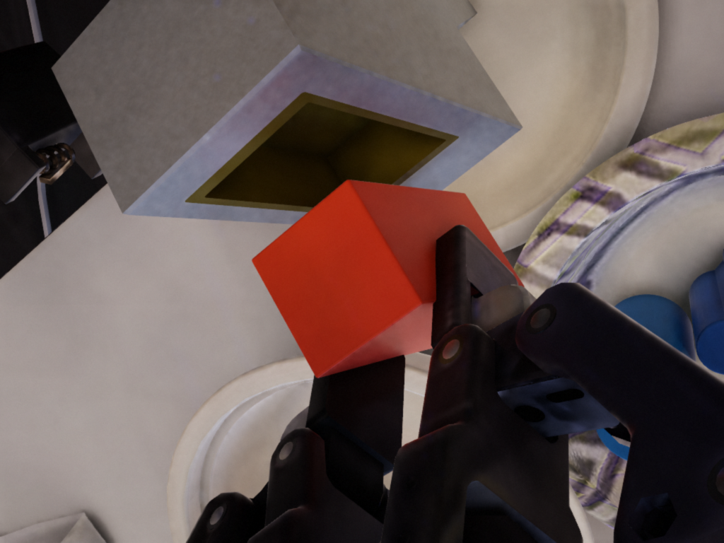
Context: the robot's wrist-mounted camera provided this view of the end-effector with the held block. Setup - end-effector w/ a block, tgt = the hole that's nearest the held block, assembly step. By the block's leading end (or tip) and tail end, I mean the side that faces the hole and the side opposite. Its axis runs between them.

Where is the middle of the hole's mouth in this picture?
[337, 165]
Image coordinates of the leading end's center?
[367, 222]
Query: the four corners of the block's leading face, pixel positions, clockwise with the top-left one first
[249, 259], [347, 178], [464, 191], [382, 254]
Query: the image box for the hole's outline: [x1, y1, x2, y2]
[203, 101, 446, 211]
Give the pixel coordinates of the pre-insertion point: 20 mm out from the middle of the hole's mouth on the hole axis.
[380, 239]
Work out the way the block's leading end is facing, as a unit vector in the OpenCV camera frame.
[-0.49, -0.84, 0.25]
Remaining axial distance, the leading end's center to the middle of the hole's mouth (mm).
11.9 mm
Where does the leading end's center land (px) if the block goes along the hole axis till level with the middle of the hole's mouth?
[343, 181]
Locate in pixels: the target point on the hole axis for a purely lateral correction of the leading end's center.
[362, 208]
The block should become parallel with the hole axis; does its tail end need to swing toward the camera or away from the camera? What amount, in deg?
Toward, 1°
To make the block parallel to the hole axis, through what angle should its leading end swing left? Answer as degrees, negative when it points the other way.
-1
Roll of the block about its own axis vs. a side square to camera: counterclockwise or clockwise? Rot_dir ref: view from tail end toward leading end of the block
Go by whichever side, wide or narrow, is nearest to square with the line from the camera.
Counterclockwise
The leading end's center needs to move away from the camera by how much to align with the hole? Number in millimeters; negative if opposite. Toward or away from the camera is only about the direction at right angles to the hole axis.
-10.3
